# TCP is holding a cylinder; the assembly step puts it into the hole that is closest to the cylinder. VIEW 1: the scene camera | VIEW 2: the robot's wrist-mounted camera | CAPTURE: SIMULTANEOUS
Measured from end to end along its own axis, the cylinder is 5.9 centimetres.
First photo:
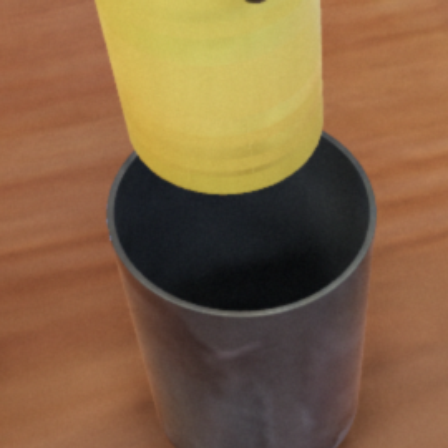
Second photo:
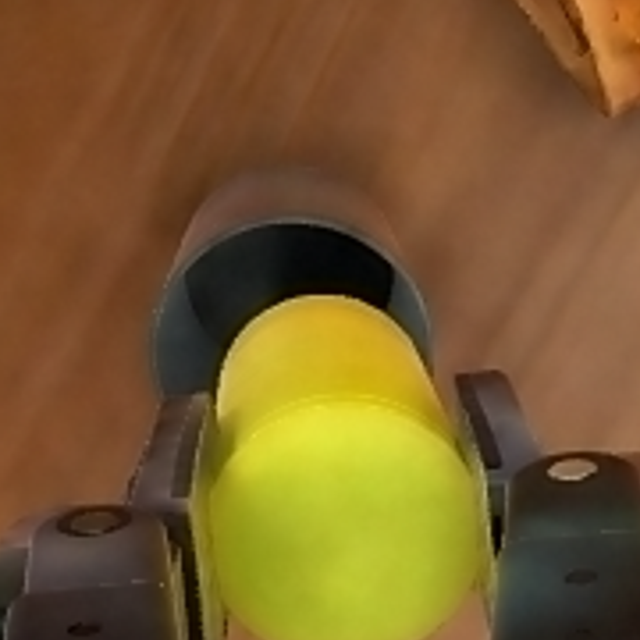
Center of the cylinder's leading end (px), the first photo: x=226, y=120
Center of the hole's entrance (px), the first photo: x=243, y=206
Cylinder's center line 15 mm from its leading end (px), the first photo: x=216, y=45
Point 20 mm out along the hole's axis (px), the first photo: x=237, y=119
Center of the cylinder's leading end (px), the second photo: x=322, y=394
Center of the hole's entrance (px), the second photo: x=291, y=354
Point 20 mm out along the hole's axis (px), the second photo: x=292, y=392
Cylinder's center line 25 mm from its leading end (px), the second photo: x=330, y=444
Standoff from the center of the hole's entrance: 15 mm
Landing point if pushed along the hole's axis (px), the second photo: x=319, y=365
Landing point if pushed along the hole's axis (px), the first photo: x=232, y=186
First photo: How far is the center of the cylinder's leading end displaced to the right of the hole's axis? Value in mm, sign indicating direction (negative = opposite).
-2
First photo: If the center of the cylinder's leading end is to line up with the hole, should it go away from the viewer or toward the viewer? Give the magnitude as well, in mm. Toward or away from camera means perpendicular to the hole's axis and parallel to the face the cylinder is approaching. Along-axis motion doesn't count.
4 mm toward
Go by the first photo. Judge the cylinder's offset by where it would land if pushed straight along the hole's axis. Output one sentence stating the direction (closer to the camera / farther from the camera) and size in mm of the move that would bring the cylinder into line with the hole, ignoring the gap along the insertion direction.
Move it 4 mm closer to the camera.
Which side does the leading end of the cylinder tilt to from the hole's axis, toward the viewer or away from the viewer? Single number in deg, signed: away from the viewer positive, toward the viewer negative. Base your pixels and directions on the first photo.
+1
